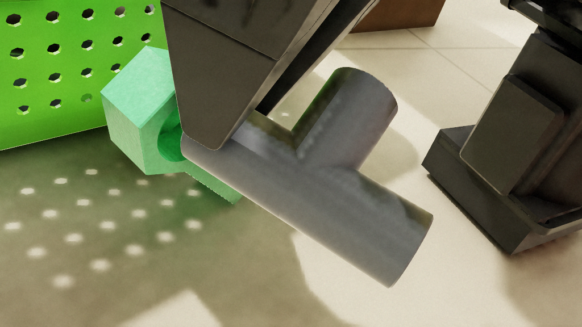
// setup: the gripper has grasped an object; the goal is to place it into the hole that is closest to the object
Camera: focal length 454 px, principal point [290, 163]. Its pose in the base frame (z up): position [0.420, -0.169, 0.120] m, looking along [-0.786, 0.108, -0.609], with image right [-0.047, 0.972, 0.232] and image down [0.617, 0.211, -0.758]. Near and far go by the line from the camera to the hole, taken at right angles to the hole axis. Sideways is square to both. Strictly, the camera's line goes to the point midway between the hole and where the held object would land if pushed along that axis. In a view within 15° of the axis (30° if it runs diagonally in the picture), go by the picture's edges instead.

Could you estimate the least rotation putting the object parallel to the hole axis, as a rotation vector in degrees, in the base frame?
[2, -2, -13]

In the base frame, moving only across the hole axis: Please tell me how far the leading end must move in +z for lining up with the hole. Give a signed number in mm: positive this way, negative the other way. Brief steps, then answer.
Move down in the image ≈ 3.8 mm, along [0.56, -0.47, -0.68]
Move away from the camera ≈ 2.8 mm, along [-0.52, 0.44, -0.73]
z: 3.8 × -0.68 + 2.8 × -0.73 = -4.6 mm
Answer: -4.6

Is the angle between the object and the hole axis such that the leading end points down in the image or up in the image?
Down

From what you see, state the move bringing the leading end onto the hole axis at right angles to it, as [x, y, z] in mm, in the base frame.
[0.6, -0.5, -4.6]

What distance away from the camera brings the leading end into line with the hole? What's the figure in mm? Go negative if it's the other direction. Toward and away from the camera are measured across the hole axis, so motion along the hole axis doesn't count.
+2.8

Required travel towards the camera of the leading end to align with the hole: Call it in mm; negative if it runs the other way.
-2.8

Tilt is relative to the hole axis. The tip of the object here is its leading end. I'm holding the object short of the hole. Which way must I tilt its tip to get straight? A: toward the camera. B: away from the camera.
B

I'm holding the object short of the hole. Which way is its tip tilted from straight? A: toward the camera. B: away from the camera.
A
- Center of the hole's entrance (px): [190, 129]
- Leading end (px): [204, 124]
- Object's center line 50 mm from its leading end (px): [359, 220]
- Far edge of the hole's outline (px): [208, 144]
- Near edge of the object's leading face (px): [192, 111]
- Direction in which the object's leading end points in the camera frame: [-0.83, -0.51, 0.23]
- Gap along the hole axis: 4.7 mm
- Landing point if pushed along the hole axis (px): [194, 115]
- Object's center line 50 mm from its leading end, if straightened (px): [339, 236]
